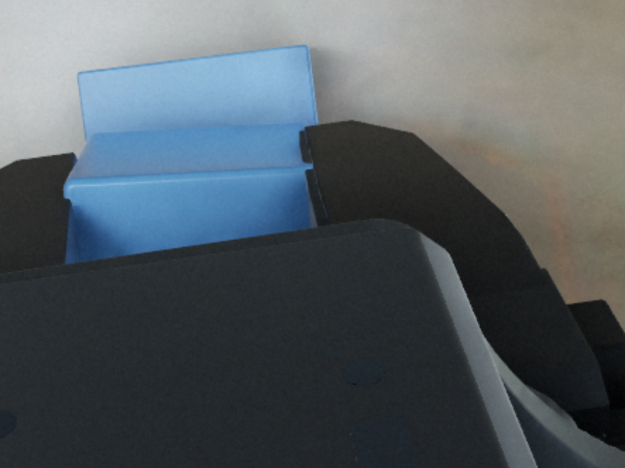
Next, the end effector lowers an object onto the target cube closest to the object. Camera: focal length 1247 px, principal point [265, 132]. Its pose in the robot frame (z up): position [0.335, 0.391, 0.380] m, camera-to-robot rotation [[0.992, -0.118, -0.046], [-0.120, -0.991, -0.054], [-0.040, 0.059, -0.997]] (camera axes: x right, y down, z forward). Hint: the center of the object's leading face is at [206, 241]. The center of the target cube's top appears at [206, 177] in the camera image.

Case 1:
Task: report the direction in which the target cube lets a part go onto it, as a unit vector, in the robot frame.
[0.00, 0.00, -1.00]

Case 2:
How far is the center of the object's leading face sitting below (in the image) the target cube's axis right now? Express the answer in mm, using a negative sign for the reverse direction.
8

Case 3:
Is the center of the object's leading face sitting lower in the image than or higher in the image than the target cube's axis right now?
lower

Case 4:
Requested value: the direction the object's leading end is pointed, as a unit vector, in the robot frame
[-0.09, 0.10, -0.99]

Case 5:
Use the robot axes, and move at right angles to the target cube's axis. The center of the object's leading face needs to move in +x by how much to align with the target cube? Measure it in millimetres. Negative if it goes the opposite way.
1

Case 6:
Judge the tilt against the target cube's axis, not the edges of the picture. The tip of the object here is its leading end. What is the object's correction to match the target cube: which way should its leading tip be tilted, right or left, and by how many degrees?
Right, 6 degrees

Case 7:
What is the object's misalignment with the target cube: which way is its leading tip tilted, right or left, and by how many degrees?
Left, 6 degrees

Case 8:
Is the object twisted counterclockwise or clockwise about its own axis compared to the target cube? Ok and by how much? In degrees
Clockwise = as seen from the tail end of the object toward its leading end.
clockwise, 4°

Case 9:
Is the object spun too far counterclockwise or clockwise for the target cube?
Clockwise

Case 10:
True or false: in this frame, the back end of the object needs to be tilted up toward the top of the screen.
True

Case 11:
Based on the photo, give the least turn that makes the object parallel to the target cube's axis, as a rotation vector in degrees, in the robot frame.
[-6, -5, 0]

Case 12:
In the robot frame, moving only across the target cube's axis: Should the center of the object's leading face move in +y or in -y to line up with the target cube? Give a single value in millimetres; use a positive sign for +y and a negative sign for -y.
8

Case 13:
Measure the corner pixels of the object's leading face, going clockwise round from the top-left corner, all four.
[87, 132], [312, 121], [320, 346], [102, 359]

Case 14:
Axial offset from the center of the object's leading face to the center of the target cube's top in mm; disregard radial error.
Unclear when looking along the axis: about 0 to 17 mm. A look from the side would settle it.

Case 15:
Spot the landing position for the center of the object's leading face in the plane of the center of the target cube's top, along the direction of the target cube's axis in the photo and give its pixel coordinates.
[208, 238]
